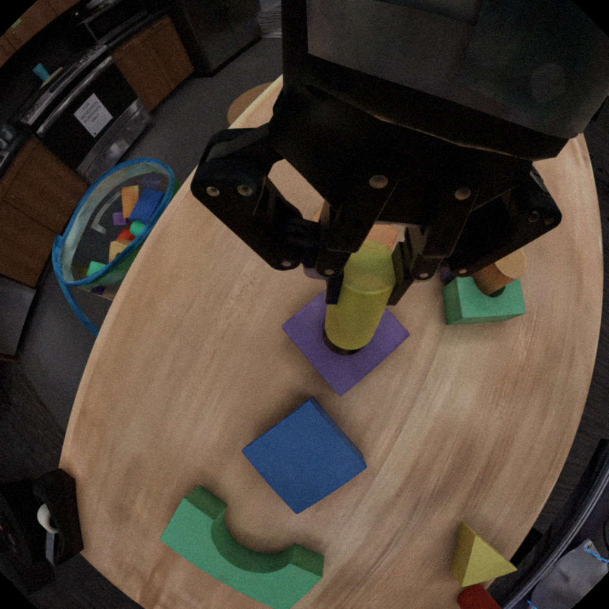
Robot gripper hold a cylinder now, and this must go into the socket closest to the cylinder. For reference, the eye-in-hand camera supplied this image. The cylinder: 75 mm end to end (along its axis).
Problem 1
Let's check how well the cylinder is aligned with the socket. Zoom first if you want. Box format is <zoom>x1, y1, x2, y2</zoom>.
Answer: <zoom>260, 190, 430, 360</zoom>
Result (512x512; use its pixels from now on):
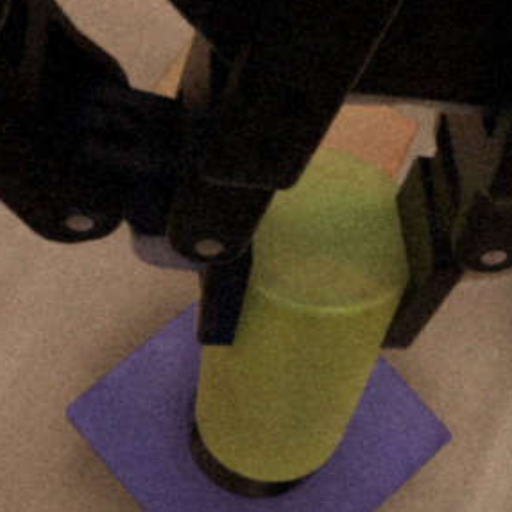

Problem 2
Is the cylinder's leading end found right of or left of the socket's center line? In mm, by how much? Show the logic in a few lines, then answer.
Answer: Leading end at (270, 413), socket at (258, 424)
Gap along the axis ≈ 10.4 mm
Pushed straight in, it lands at (267, 419)
Its miss has a component of 9.2 px right
Scale that way ≈ 3.74 px/mm
Offset = 9.2 / 3.74 = 2.5 mm
So: Right, 2.5 mm

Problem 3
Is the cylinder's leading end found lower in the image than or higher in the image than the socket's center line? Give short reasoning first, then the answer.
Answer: Leading end at (270, 413), socket at (258, 424)
Gap along the axis ≈ 10.4 mm
Pushed straight in, it lands at (267, 419)
Its miss has a component of 5.4 px up in the image
Scale that way ≈ 3.72 px/mm
Offset = 5.4 / 3.72 = 1.5 mm
So: Higher

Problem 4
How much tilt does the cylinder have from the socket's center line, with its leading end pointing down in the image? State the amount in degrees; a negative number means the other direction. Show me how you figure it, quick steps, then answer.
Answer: Leading end at (270, 413)
50 mm back along its center line: (301, 301)
If it were straight, that would be at (283, 373)
The difference has a component of 74.5 px up in the image
At about 4.87 px/mm, that's 74.5 / 4.87 = 15.3 mm
Its back end leans asin(15.3 / 50) = 18° that way, so its leading end points down in the image
So: 18

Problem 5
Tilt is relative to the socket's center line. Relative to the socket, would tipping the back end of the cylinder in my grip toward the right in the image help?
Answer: No

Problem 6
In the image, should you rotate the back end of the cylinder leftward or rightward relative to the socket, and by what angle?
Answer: Leftward, 5°

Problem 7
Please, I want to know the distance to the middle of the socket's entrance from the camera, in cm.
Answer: 22.4 cm

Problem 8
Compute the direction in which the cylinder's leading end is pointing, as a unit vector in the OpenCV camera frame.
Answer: [0.01, 0.52, 0.85]

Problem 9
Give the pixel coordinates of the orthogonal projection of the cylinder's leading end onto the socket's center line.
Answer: (260, 419)
